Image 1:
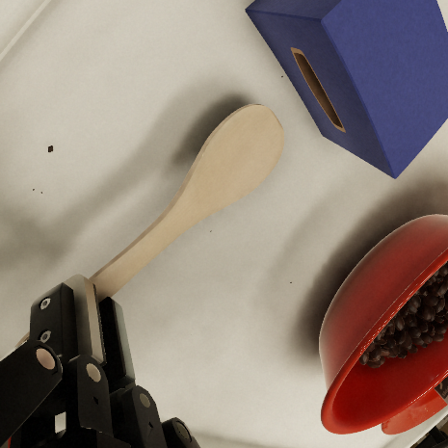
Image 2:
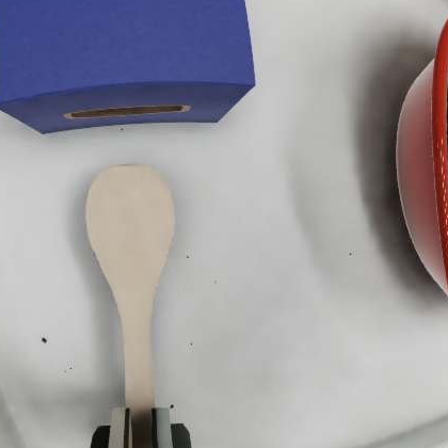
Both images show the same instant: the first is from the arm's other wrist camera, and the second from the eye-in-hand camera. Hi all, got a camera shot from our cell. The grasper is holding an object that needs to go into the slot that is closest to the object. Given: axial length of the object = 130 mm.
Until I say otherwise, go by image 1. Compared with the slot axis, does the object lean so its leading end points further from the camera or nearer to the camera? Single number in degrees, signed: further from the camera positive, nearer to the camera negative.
6
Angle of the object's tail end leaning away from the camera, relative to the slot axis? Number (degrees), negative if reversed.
-6
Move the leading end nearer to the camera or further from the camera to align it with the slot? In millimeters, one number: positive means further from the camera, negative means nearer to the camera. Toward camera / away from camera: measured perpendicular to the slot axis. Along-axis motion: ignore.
-3.2
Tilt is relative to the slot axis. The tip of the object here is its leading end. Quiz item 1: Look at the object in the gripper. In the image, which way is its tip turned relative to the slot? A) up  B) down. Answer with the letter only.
A
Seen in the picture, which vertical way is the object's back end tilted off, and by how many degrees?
Down, 4°
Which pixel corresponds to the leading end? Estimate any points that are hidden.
(276,117)
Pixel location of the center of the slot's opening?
(317,90)
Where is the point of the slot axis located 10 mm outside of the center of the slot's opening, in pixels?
(299,108)
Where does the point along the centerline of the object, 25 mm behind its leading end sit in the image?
(229,166)
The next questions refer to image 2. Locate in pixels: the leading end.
(127,164)
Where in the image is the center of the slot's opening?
(127,111)
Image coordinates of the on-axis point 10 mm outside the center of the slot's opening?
(128,139)
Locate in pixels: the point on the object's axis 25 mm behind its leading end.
(131,236)
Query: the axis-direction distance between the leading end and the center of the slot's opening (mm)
17.7 mm
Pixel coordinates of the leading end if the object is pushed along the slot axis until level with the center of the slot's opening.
(124,114)
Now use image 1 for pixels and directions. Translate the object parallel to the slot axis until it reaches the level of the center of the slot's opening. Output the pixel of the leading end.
(309,85)
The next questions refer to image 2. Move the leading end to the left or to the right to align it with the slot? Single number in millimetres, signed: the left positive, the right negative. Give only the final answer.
-0.8
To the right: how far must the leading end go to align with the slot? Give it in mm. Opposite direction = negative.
0.8
